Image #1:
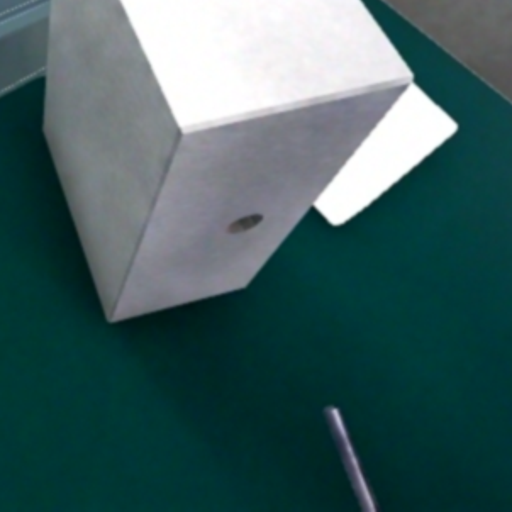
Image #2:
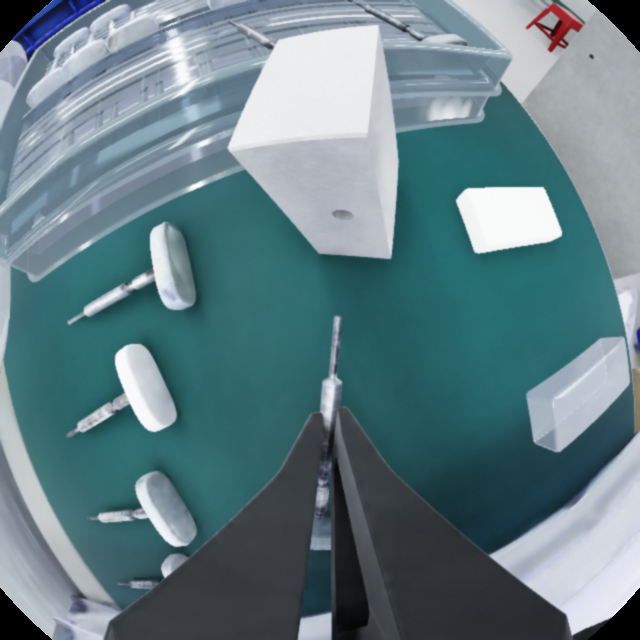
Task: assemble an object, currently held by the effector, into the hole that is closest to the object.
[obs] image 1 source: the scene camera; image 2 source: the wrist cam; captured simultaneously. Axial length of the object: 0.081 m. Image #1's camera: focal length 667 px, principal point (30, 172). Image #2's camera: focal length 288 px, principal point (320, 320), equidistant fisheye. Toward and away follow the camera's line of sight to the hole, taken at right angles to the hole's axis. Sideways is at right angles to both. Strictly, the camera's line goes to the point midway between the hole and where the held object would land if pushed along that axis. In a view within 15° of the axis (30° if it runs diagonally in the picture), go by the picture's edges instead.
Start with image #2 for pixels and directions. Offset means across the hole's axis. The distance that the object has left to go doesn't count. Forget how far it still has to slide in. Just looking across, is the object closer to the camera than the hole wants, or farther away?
farther away

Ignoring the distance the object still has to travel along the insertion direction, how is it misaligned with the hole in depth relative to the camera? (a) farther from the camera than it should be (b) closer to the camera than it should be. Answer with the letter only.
a

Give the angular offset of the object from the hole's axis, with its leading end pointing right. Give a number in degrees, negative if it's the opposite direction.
-4

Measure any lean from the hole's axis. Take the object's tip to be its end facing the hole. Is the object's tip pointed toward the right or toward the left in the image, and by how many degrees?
Toward the left, 4°

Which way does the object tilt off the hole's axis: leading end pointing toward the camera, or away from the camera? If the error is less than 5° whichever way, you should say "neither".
Toward

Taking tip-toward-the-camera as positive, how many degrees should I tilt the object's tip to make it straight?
-11 degrees
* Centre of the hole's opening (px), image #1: (244, 224)
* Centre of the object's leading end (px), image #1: (329, 406)
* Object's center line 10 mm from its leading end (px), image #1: (358, 479)
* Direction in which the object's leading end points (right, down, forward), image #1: [-0.27, -0.91, 0.30]
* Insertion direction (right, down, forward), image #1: [-0.26, -0.83, 0.49]
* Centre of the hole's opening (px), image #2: (342, 215)
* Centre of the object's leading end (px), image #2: (338, 315)
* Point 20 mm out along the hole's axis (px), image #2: (332, 281)
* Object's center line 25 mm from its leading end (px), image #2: (330, 400)
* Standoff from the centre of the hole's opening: 29 mm
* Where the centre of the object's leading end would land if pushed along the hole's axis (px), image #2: (351, 221)
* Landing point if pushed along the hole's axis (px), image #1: (246, 233)

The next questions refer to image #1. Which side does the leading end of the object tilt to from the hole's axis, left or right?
Right

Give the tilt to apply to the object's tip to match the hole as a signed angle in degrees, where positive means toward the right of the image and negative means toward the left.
-4°
